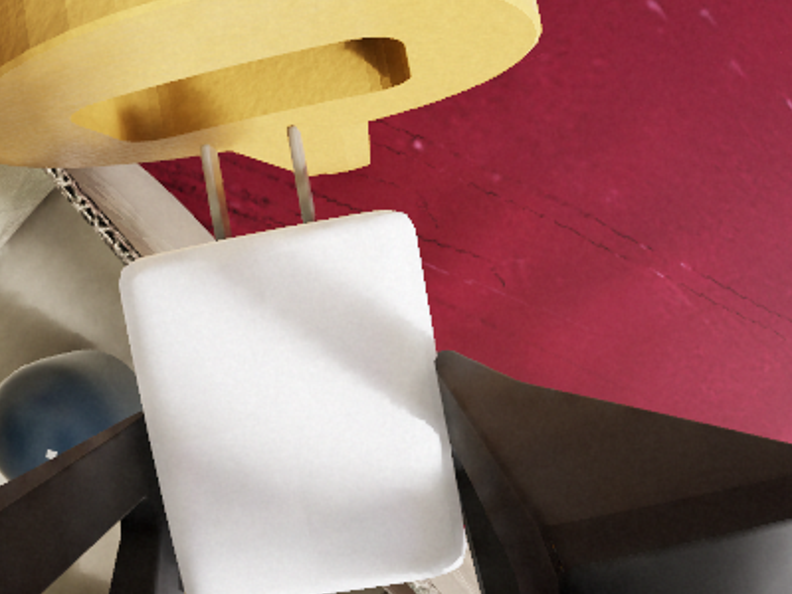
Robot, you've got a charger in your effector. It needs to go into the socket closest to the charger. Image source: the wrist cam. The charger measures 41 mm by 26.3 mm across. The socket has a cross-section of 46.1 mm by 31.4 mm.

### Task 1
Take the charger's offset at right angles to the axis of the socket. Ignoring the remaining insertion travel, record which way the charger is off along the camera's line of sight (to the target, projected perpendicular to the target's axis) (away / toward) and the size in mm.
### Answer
Away, 2.4 mm
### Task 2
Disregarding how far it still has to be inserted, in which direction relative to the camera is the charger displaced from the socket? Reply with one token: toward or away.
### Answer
away
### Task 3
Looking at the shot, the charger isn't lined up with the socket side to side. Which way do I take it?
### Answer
Right
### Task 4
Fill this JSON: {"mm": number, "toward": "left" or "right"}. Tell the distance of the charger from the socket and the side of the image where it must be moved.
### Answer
{"mm": 0.7, "toward": "right"}
